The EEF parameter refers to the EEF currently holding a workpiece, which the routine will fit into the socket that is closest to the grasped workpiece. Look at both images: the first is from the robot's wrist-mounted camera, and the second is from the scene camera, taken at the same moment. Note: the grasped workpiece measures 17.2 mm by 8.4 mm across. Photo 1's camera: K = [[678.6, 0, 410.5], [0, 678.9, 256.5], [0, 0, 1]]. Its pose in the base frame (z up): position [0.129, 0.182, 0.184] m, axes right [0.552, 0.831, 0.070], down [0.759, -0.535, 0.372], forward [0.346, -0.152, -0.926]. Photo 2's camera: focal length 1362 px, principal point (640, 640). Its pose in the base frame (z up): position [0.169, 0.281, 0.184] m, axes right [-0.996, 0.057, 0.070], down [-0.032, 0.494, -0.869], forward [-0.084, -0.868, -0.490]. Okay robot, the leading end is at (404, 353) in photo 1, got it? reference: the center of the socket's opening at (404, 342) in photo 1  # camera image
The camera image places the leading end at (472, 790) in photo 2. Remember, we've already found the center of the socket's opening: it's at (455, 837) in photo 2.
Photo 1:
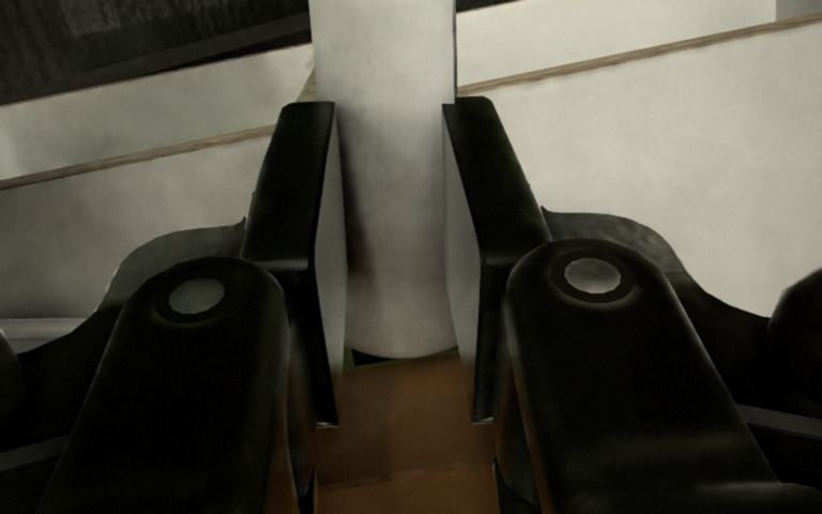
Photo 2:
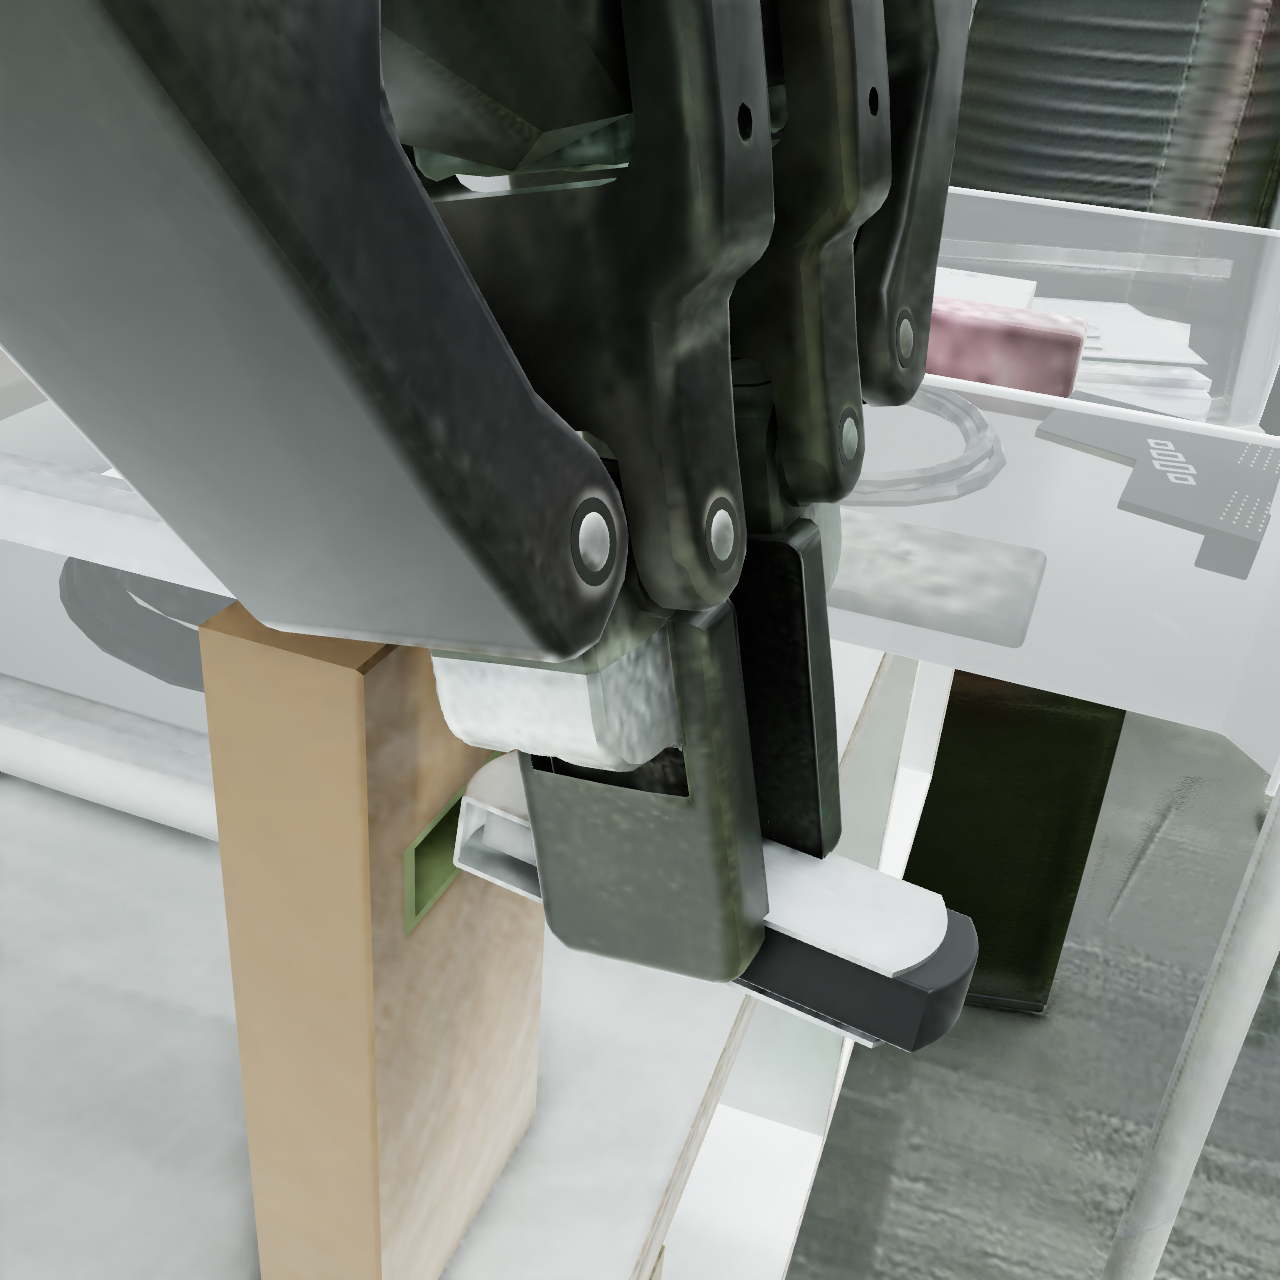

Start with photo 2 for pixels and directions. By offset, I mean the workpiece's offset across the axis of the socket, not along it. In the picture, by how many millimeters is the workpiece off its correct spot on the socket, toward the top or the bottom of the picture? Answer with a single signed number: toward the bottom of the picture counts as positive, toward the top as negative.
-6 mm
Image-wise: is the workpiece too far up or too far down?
Too far up
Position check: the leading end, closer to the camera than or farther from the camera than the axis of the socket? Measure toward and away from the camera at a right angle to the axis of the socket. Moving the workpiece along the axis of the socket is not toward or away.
Closer
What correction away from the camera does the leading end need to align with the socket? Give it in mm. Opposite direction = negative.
5
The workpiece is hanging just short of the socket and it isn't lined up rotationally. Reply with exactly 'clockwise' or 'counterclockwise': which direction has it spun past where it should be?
clockwise
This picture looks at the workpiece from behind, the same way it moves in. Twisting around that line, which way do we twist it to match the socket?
Counterclockwise.
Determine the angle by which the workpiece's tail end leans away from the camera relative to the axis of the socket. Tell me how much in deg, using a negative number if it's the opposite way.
-4
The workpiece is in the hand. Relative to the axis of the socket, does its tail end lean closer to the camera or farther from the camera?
Closer
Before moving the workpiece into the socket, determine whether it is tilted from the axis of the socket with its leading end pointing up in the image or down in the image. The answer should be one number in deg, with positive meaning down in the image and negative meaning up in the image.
-5
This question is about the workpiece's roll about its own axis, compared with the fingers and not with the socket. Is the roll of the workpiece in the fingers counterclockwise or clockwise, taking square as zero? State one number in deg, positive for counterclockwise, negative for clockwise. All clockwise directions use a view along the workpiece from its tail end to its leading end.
-9
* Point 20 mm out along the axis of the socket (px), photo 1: (382, 227)
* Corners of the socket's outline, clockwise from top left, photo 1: (348, 338), (456, 319), (464, 347), (347, 367)
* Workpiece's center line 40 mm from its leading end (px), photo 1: (390, 80)
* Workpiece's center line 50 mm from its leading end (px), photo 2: (905, 968)
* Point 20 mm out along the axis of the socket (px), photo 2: (619, 887)
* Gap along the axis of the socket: 2 mm
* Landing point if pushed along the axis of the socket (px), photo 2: (455, 785)
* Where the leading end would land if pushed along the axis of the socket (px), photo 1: (406, 366)
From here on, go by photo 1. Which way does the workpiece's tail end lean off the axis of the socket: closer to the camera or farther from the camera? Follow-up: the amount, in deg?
Farther, 1°
